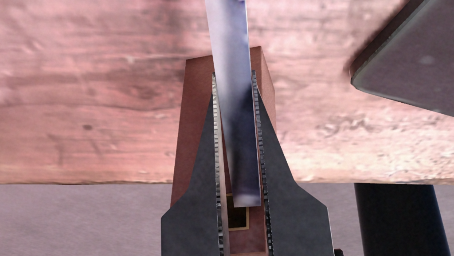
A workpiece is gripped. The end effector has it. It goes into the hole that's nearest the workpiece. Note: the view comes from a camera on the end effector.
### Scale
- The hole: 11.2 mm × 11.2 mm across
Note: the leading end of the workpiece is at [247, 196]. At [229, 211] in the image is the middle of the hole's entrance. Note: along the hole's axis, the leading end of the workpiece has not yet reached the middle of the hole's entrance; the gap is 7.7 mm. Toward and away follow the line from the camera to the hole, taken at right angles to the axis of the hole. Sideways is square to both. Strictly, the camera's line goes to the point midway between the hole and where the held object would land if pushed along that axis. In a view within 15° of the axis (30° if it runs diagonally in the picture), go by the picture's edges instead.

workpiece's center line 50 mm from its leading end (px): [232, 56]
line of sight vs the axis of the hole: 30°
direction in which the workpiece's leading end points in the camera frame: [0.10, 0.74, 0.67]
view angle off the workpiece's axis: 40°
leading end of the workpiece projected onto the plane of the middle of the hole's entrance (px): [253, 207]
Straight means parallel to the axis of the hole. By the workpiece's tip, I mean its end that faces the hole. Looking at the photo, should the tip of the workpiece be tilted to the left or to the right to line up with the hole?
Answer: To the right.
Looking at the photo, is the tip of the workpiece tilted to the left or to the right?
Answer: To the left.
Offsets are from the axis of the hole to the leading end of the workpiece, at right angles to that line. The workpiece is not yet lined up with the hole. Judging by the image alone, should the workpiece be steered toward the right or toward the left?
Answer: Toward the left
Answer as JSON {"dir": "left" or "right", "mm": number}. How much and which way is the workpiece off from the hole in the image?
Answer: {"dir": "right", "mm": 7}
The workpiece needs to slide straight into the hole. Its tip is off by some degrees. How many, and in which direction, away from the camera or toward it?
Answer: 6 degrees, toward the camera.
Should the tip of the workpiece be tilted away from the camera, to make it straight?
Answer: Yes
